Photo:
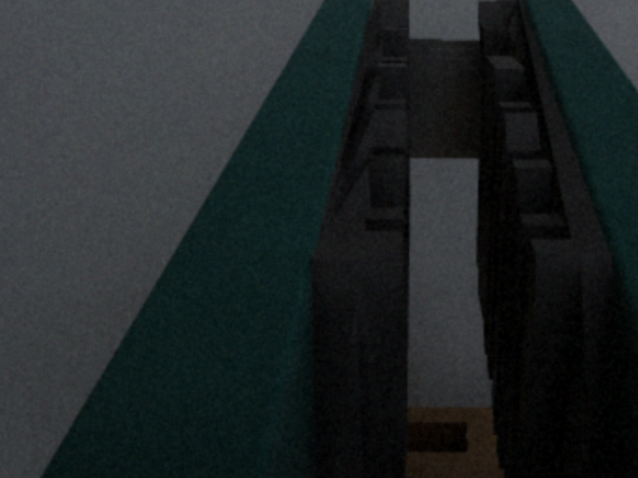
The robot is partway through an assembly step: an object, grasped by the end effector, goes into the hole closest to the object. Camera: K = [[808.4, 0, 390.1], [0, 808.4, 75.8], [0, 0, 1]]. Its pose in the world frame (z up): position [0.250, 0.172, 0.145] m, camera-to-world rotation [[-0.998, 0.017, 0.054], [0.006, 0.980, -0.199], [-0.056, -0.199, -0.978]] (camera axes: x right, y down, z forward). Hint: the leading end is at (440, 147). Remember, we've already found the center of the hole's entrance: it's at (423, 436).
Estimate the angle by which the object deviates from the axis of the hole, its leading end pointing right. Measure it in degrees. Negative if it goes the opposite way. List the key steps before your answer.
Leading end at (440, 147)
10 mm back along its center line: (440, 62)
If it were straight, that would be at (438, 55)
The difference has a component of 1.8 px right
At about 9.57 px/mm, that's 1.8 / 9.57 = 0.2 mm
Its back end leans asin(0.2 / 10) = 1° that way, so its leading end points left
Final answer: -1

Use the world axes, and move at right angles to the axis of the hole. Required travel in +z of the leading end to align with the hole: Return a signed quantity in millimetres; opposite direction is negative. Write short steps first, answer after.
Move right ≈ -2.4 mm, along [-1.00, 0.00, -0.01]
Move away from the camera ≈ -2.1 mm, along [0.01, -0.35, -0.94]
z: -2.4 × -0.01 + -2.1 × -0.94 = 2.0 mm
Final answer: 2.0

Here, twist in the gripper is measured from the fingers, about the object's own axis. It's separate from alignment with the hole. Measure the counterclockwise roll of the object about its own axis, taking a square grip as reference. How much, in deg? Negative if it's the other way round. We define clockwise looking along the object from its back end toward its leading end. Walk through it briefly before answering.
Across its leading end, its midline runs from (398, 146) to (481, 147)
Square in the fingers, that would run from (398, 146) to (481, 147)
So it's rolled about 0°
Final answer: 0

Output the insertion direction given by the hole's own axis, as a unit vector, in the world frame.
[0.00, 0.94, -0.35]

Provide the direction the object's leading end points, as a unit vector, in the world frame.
[0.02, 0.81, -0.59]

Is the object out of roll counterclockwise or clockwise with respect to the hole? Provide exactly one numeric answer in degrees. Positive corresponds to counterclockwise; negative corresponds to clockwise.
-1

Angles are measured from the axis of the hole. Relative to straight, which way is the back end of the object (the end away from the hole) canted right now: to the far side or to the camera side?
Camera side

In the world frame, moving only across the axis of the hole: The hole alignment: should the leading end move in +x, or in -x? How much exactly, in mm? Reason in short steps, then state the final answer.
Move right ≈ -2.4 mm, along [-1.00, 0.00, -0.01]
Move away from the camera ≈ -2.1 mm, along [0.01, -0.35, -0.94]
x: -2.4 × -1.0 + -2.1 × 0.01 = 2.4 mm
Final answer: 2.4 mm +x

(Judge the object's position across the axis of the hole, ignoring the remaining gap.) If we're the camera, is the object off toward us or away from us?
away from us

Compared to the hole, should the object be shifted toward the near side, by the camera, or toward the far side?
Toward the near side, 2.1 mm.

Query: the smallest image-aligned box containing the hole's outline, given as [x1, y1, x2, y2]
[378, 422, 468, 452]

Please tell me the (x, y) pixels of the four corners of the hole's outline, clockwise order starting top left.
(381, 422), (466, 422), (468, 452), (378, 451)

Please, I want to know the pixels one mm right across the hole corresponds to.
8.9

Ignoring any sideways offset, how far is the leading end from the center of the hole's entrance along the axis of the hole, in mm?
32.7 mm

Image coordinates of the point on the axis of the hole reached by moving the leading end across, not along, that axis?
(417, 152)

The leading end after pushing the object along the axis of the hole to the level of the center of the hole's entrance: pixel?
(444, 425)

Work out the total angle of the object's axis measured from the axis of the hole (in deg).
16
